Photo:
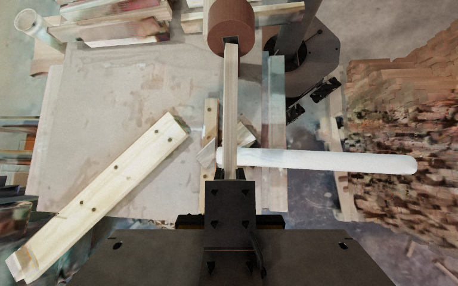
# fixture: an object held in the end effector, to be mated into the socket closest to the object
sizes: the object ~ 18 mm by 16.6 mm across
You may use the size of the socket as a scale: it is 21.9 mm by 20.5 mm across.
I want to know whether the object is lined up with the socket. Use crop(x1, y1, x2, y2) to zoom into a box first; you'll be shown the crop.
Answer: crop(190, 0, 290, 100)
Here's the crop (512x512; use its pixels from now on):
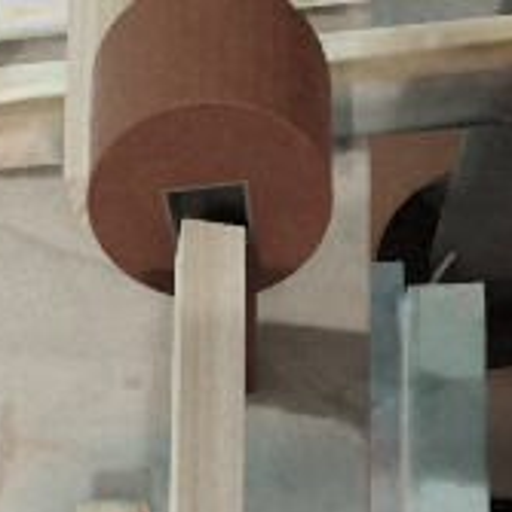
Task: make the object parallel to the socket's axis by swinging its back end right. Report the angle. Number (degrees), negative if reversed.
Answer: 0.4
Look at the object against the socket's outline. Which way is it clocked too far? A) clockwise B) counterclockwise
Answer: A
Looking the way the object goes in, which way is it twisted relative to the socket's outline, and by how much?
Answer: Clockwise, 17.8°
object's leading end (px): (209, 244)
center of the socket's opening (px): (209, 217)
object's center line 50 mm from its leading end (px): (207, 404)
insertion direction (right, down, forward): [0.01, -0.99, 0.12]
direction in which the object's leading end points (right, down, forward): [0.02, -0.99, 0.12]
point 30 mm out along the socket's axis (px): (208, 311)
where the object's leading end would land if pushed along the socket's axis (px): (209, 218)
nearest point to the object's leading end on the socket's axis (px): (209, 243)
